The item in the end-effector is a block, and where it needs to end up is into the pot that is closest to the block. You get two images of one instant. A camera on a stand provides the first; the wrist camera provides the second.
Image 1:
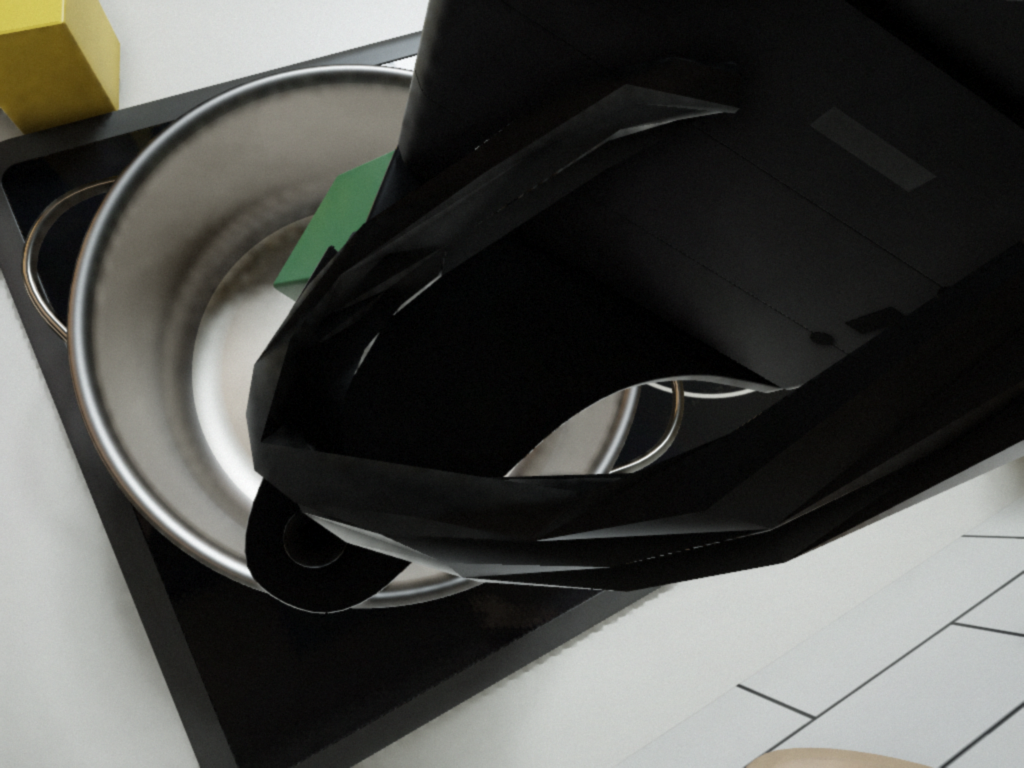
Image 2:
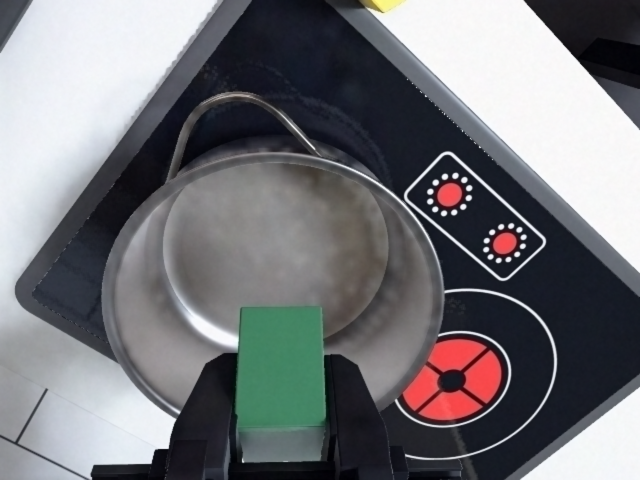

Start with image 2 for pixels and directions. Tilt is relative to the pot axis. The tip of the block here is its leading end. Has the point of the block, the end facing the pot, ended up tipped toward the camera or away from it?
Toward the camera
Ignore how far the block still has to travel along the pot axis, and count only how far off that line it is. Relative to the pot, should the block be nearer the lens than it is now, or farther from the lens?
Farther
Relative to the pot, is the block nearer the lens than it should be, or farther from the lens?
Nearer
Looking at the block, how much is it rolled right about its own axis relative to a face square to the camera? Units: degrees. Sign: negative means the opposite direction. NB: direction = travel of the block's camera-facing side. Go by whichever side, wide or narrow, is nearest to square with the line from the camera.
-1.1
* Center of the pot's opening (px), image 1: [382, 312]
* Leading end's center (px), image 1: [384, 286]
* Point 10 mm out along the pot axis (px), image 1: [383, 297]
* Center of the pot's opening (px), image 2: [276, 316]
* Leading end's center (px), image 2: [282, 332]
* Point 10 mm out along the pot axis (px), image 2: [276, 332]
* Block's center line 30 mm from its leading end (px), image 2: [281, 421]
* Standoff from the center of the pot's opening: 10.9 mm
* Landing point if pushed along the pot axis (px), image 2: [281, 315]
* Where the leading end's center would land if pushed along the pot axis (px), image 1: [383, 304]
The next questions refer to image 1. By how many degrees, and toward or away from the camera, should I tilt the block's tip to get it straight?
12.9 degrees, toward the camera.
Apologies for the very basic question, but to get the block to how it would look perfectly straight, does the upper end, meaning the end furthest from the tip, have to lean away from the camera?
Yes
